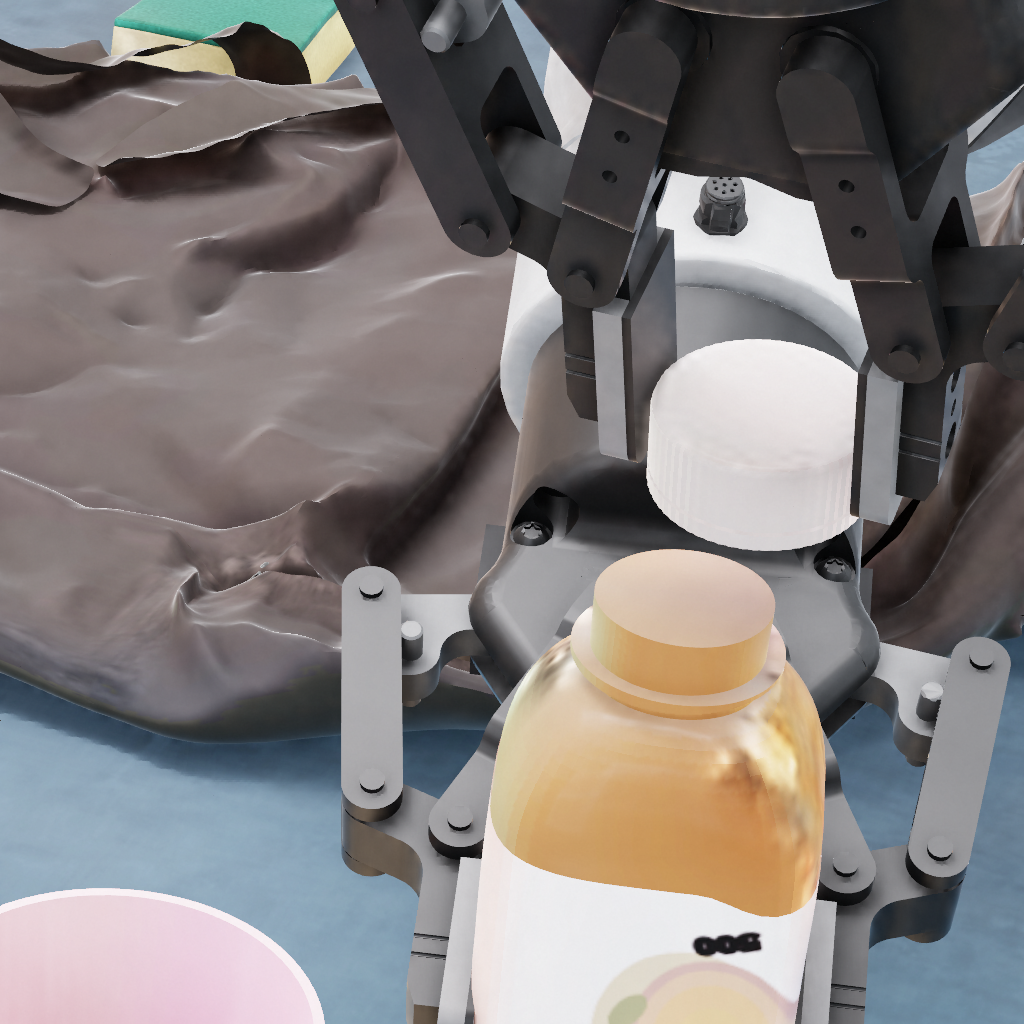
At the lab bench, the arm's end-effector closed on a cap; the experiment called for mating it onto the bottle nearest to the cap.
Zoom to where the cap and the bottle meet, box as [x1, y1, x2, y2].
[490, 320, 980, 810]
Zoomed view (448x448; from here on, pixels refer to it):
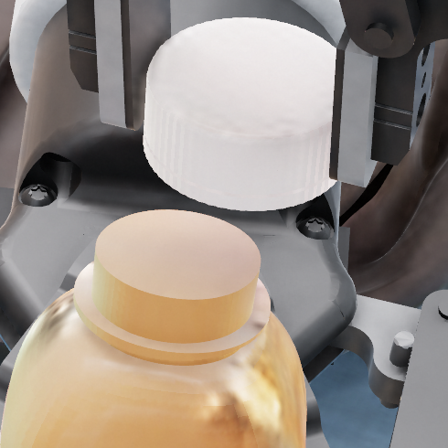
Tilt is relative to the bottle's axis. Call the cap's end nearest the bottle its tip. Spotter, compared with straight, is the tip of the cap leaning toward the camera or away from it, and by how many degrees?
Away from the camera, 8°
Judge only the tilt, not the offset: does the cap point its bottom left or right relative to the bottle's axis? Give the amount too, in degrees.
2° right
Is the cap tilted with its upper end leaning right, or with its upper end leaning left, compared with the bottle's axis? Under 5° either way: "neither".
neither
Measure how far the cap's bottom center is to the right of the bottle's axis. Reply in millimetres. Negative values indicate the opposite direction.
10.1
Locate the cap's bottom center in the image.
[245, 147]
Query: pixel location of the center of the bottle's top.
[178, 253]
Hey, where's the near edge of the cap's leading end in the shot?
[238, 211]
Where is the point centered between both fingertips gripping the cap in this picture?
[248, 100]
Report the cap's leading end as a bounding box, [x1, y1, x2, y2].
[143, 85, 348, 211]
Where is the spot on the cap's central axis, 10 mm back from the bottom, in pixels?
[249, 104]
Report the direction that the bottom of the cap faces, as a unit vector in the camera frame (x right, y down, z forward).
[-0.02, 0.78, 0.62]
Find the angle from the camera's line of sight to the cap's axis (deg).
52
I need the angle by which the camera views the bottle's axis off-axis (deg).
58
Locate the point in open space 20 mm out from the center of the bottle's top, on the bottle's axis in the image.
[189, 164]
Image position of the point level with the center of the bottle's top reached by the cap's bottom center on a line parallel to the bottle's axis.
[230, 259]
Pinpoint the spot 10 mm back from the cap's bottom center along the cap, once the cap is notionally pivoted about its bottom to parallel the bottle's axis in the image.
[251, 101]
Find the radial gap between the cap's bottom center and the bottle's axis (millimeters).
10.1
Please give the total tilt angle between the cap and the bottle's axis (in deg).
8
